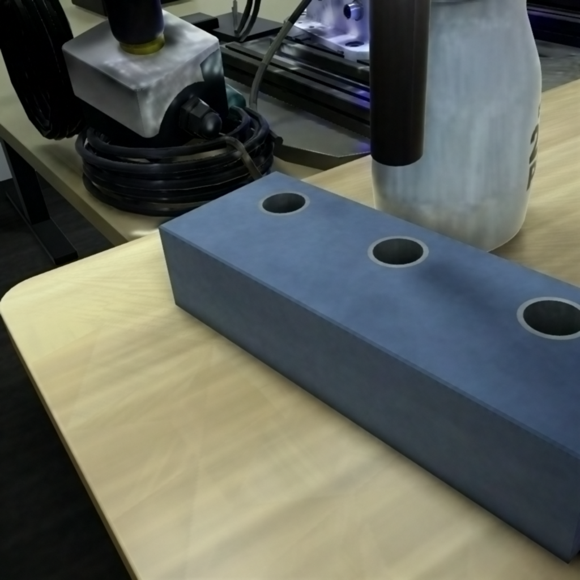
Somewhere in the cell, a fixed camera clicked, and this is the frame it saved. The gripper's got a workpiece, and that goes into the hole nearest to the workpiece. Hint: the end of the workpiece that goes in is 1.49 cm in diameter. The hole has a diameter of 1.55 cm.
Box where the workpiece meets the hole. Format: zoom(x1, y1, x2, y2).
zoom(220, 0, 570, 350)
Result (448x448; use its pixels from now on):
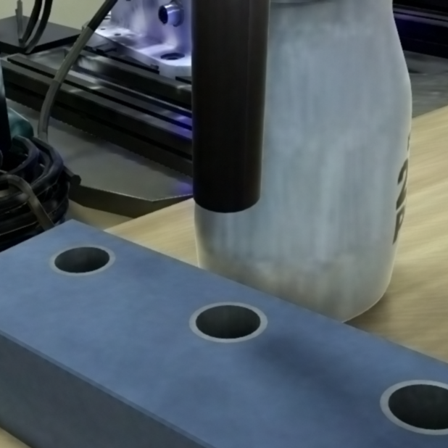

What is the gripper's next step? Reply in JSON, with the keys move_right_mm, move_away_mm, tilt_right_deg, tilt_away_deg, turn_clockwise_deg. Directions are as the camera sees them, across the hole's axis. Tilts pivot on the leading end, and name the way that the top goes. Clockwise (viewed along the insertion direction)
{"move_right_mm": 0.2, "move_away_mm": 0.1, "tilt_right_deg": -1, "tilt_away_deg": 7, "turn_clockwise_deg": 0}

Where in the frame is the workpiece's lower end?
(226, 196)

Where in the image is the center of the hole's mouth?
(227, 321)

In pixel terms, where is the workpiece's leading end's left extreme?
(192, 197)

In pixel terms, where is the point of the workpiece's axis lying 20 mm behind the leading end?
(228, 111)

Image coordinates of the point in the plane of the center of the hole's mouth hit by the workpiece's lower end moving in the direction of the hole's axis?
(227, 321)
